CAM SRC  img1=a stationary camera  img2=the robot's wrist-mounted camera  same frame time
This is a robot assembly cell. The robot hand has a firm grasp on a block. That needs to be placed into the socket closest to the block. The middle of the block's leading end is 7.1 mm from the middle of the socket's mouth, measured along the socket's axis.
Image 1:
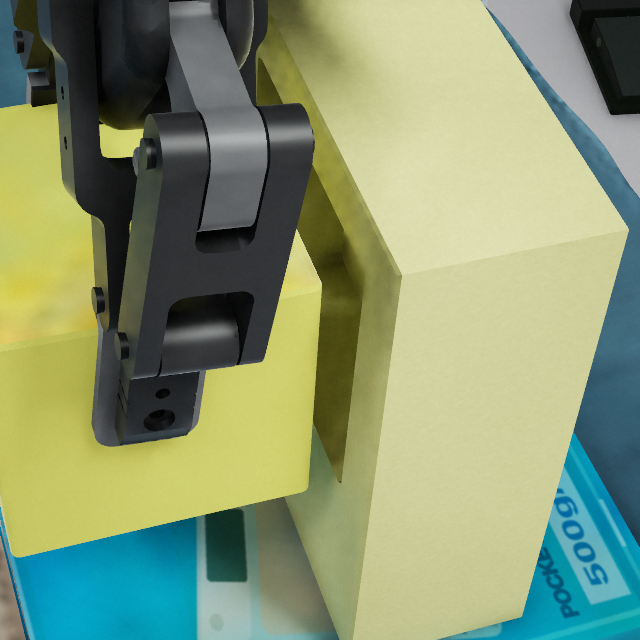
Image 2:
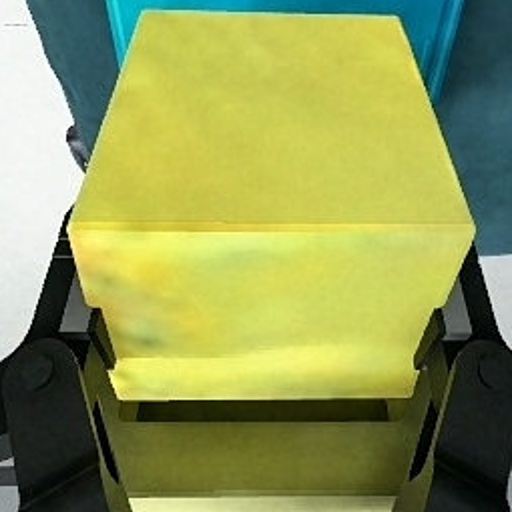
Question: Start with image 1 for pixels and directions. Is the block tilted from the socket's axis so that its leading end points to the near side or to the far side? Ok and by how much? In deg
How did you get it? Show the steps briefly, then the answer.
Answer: If it were straight, the block would be seen about 77° from end-on
It's seen about 78° from end-on
Its rear end leans 78 - 77 = 1° to the far side, so its leading end points to the near side
Final answer: near side, 1°
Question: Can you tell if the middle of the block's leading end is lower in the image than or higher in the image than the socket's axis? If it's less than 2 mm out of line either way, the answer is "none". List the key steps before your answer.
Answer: Leading end at (271, 280), socket at (300, 272)
Gap along the axis ≈ 7.1 mm
Pushed straight in, it lands at (300, 274)
Its miss has a component of 1.9 px toward the bottom of the picture
Scale that way ≈ 4.32 px/mm
Offset = 1.9 / 4.32 = 0.4 mm
Final answer: none
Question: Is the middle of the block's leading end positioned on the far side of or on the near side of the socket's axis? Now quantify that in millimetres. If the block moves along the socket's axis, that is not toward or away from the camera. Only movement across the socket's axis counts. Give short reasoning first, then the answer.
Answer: Image 1: leading end at (271, 280), socket at (300, 272)
Image 2: leading end at (267, 271), socket at (267, 285)
Let g be the gap along the axis, d the offset away from image 1's camera, and s the offset downward in image 1
s ≈ 0.4 mm
In image 1 it looks 6.9 mm out along the axis: 0.97 g + 0.25 d = 6.9
In image 2 it looks -0.2 mm across the axis (right is positive): 0.67 d - 0.75 s = -0.2
Solving: g = 7.1 mm, d = 0.1 mm
Final answer: far side, 0.1 mm
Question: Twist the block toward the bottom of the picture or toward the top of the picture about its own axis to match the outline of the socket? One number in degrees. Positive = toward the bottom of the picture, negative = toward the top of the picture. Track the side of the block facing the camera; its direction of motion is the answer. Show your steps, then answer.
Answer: Across its leading end, its midline runs from (228, 178) to (319, 396)
Matched to the socket, that would run from (228, 177) to (319, 397)
So it's rolled about 1° toward the top of the picture
Final answer: 1
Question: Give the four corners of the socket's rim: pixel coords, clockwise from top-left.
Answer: (258, 52), (365, 274), (341, 489), (250, 272)
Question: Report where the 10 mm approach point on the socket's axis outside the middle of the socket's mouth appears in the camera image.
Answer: (258, 281)
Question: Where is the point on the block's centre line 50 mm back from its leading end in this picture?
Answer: (56, 325)
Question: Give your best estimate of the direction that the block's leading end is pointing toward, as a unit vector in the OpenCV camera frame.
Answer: [0.95, -0.21, 0.23]
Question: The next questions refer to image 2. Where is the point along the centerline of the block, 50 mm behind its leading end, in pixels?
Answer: (272, 155)
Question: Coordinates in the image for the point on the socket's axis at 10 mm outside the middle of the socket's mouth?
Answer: (267, 267)
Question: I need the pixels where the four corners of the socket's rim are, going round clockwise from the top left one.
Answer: (164, 187), (371, 191), (409, 421), (116, 422)
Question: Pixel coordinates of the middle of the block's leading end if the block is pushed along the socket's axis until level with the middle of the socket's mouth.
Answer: (266, 284)
